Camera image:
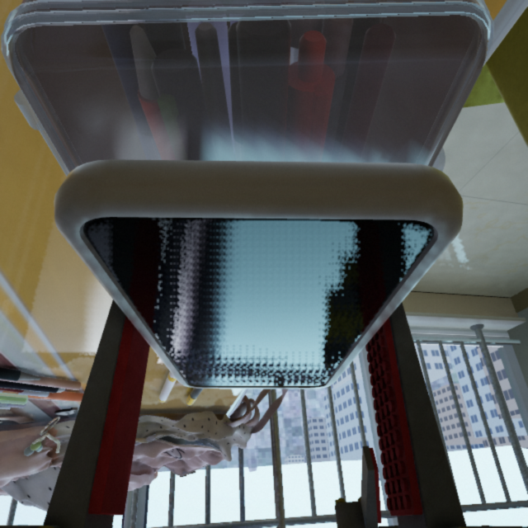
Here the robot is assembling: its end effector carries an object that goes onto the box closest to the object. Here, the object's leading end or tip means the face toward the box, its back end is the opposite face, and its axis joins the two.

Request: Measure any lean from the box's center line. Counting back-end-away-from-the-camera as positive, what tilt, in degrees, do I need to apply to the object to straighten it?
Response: -2 degrees
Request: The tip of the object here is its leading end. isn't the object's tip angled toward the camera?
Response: yes
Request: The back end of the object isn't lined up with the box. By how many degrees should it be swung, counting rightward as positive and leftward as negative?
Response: +3°
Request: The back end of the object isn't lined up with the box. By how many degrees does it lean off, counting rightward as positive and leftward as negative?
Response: -3°
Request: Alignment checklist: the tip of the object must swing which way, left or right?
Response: left
